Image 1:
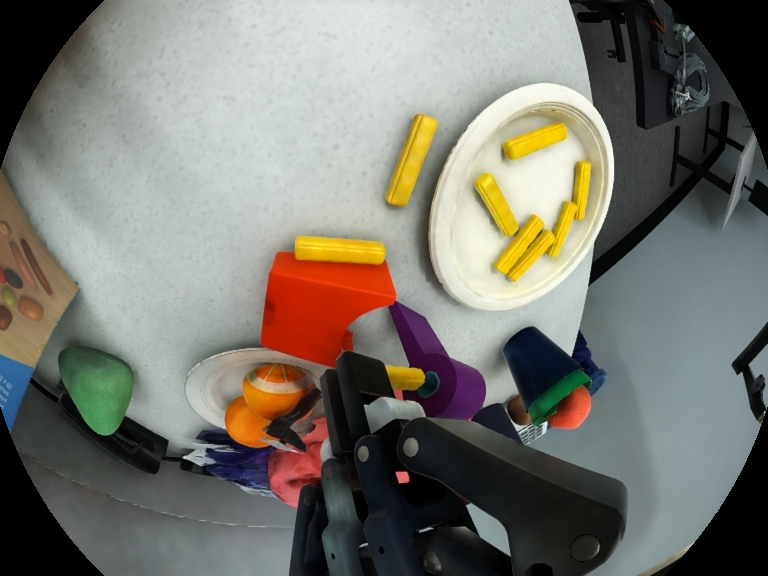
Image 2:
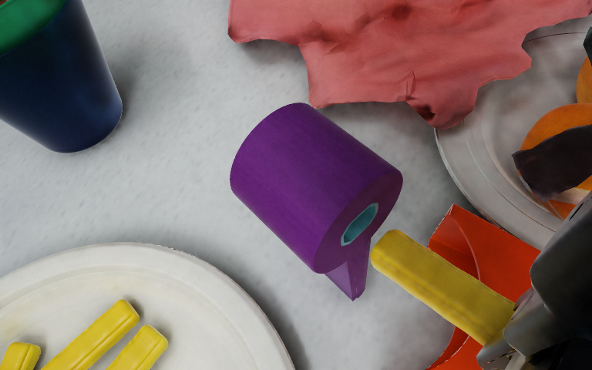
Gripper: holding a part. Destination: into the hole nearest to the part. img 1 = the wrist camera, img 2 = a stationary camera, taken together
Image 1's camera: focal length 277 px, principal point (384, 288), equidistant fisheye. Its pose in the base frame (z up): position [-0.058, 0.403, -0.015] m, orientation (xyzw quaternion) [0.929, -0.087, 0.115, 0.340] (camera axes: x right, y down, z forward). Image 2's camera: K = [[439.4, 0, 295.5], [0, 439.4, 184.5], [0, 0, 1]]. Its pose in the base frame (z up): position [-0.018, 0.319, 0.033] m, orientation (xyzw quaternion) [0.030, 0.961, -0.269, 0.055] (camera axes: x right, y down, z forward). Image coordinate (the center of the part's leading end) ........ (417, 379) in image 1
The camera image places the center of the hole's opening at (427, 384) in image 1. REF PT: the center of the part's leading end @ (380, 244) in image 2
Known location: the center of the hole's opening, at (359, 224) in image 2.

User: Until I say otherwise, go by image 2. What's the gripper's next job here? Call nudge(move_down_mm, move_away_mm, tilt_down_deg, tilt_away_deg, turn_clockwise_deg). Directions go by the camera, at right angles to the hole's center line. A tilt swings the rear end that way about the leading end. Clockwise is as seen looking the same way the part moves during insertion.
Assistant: nudge(-0.6, -2.2, 6, 7, 0)
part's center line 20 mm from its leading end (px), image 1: (394, 378)
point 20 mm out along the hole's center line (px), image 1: (405, 378)
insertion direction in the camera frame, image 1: [0.69, 0.41, 0.59]
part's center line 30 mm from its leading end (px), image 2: (473, 307)
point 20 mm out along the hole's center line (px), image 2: (413, 269)
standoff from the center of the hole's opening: 8.0 mm
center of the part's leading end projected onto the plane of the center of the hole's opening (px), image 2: (360, 227)
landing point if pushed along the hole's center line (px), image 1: (426, 381)
